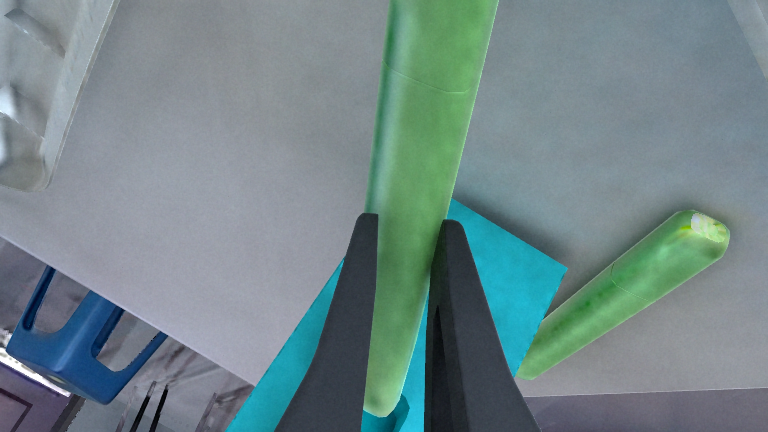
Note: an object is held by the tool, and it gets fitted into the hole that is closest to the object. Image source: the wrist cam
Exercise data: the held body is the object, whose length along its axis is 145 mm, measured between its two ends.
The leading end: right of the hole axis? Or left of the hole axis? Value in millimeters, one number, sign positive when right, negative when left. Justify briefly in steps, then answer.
Leading end at (371, 399), hole at (372, 406)
Gap along the axis ≈ 7.7 mm
Pushed straight in, it lands at (367, 405)
Its miss has a component of 5.4 px left
Scale that way ≈ 3.61 px/mm
Offset = 5.4 / 3.61 = 1.5 mm
Answer: -1.5
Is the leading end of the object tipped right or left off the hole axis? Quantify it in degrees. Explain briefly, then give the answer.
Leading end at (371, 399)
50 mm back along its center line: (392, 287)
If it were straight, that would be at (412, 347)
The difference has a component of 17.2 px left
At about 4.73 px/mm, that's 17.2 / 4.73 = 3.6 mm
Its back end leans asin(3.6 / 50) = 4° that way, so its leading end points right
Answer: right, 4°
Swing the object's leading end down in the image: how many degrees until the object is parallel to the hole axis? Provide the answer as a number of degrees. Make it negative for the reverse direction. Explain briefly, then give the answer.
Leading end at (371, 399)
50 mm back along its center line: (392, 287)
If it were straight, that would be at (412, 347)
The difference has a component of 62.8 px up in the image
At about 4.62 px/mm, that's 62.8 / 4.62 = 13.6 mm
Its back end leans asin(13.6 / 50) = 16° that way, so its leading end points down in the image
Answer: -16
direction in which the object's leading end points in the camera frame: [-0.10, 0.67, 0.74]
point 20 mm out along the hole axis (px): (385, 390)
